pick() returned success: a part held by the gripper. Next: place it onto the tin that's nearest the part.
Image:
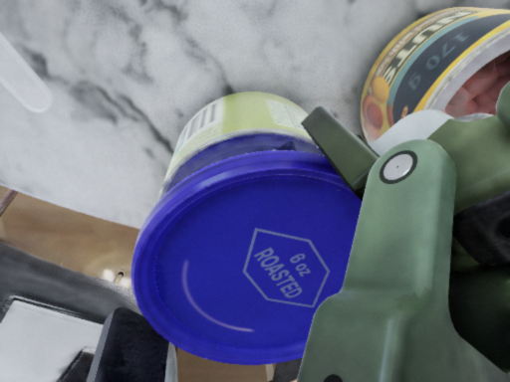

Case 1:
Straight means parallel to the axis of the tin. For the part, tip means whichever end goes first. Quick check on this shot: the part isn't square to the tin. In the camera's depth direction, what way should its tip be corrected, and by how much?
Away from the camera, 2°
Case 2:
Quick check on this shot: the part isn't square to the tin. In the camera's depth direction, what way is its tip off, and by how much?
Toward the camera, 2°
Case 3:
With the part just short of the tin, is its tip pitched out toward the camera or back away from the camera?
Out toward the camera
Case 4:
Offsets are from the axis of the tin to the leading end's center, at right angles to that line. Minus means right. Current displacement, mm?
-1.1 mm
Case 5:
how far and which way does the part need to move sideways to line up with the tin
1.1 mm left
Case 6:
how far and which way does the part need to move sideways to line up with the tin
1.1 mm left
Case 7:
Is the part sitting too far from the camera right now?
No
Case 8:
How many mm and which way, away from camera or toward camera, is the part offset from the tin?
4.9 mm toward the camera.
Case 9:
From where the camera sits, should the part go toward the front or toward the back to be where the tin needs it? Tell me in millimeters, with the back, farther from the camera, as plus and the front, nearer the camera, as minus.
+4.9 mm
